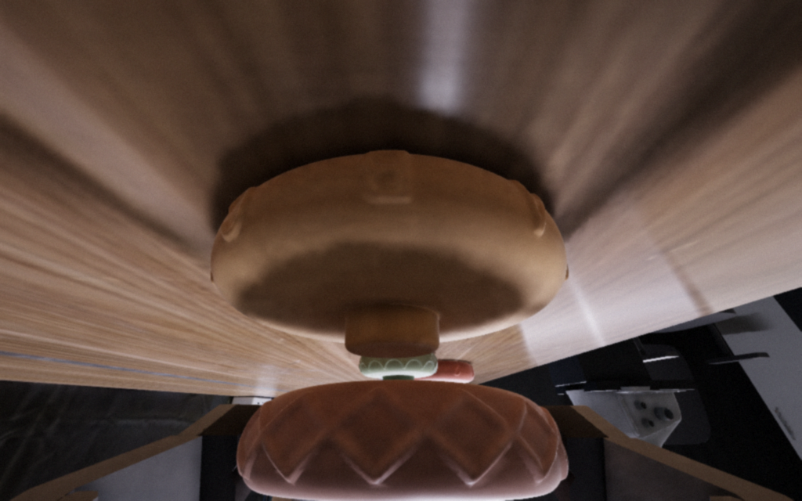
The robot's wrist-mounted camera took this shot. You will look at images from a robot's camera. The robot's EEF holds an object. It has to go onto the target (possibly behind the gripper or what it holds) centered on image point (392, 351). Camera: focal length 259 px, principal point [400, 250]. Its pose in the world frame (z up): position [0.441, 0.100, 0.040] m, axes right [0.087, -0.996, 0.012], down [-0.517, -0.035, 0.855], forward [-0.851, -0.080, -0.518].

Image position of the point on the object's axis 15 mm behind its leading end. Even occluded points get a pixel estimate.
[401, 479]
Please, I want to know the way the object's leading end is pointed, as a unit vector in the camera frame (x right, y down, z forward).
[0.00, -0.77, 0.64]
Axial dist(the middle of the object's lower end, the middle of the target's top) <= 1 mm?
No
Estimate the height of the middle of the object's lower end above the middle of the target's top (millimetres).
13.4 mm
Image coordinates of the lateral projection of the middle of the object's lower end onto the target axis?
[391, 408]
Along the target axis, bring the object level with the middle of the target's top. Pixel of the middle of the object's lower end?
[401, 358]
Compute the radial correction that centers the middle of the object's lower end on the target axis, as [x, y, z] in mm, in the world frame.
[11.1, 3.4, 0.0]
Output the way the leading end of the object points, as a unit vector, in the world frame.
[-0.15, -0.03, -0.99]
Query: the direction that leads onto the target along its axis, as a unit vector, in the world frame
[0.00, 0.00, -1.00]
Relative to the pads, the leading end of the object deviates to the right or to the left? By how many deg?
Left, 0.1°
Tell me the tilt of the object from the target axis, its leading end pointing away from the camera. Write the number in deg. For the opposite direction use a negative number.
8.5
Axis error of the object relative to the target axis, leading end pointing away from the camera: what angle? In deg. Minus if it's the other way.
8.5
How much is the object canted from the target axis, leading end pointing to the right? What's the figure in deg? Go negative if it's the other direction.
1.0
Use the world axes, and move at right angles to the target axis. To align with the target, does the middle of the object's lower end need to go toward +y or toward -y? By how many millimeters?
+y, 3.4 mm
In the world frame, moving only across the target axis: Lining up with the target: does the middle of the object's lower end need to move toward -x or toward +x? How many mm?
+x, 11.1 mm
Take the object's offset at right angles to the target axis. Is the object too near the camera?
No
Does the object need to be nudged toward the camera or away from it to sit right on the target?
Toward it
